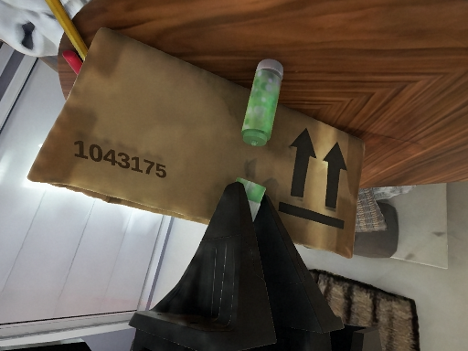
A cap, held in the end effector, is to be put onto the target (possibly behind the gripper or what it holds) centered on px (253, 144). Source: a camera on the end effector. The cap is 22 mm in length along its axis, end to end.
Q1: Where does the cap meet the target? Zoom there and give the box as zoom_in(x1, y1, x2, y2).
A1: zoom_in(190, 100, 290, 200)
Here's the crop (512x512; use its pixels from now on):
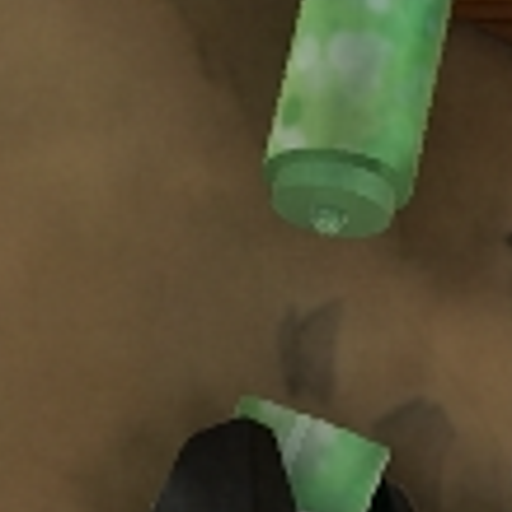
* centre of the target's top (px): [326, 228]
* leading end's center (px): [315, 422]
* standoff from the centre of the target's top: 23.8 mm
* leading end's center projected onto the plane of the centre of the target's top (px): [353, 239]
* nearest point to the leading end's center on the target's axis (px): [287, 412]
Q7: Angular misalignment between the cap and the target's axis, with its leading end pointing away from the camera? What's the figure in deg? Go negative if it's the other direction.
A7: -10.8
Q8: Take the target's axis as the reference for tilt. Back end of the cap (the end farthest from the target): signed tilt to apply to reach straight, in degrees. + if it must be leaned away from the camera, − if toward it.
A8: -10.8°
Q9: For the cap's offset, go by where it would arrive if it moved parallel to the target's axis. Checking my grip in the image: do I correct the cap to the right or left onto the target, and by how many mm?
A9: Left, 3.5 mm
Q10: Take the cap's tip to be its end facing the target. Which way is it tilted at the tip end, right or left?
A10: right
